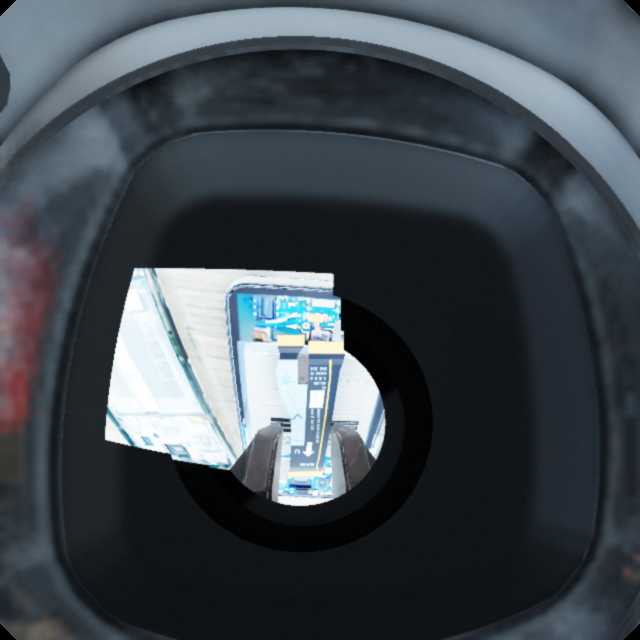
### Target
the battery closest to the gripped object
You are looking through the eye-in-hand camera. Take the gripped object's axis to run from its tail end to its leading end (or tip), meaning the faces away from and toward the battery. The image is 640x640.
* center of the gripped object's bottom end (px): (310, 422)
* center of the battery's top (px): (311, 412)
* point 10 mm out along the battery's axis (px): (311, 428)
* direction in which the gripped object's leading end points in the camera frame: [-0.04, -0.51, 0.86]
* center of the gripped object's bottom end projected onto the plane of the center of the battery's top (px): (310, 406)

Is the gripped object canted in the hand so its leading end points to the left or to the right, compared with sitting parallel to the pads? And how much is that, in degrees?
Can't tell exactly from this view: somewhere between 9° left and 36° right. I'd look again from closer, or from another side.

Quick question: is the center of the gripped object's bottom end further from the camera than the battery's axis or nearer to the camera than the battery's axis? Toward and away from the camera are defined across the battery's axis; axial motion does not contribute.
nearer

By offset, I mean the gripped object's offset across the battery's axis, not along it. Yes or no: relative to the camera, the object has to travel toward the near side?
No

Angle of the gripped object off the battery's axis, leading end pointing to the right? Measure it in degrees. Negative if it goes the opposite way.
-1

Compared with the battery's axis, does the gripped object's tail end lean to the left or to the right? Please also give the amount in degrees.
1° right
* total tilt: 2°
